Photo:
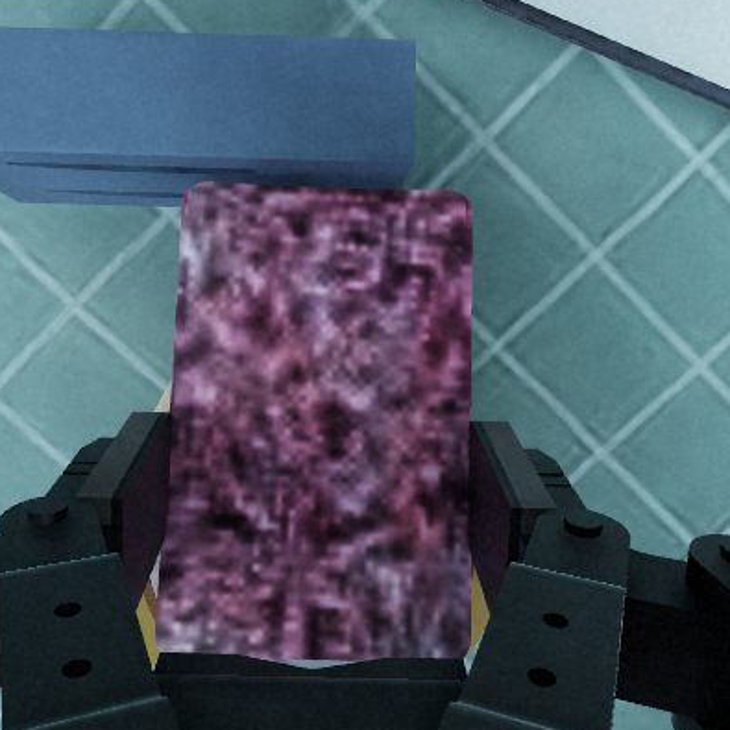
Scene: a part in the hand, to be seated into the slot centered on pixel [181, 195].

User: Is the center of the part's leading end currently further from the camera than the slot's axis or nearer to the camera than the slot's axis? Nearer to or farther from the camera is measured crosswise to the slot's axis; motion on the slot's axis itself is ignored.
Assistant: Nearer
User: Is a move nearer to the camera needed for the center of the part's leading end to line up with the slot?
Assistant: No
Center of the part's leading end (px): (328, 187)
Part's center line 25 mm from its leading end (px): (324, 316)
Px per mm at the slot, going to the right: 4.7
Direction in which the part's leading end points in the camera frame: [0.03, -0.98, 0.17]
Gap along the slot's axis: 1.8 mm
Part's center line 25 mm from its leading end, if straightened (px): (325, 316)
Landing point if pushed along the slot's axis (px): (329, 178)
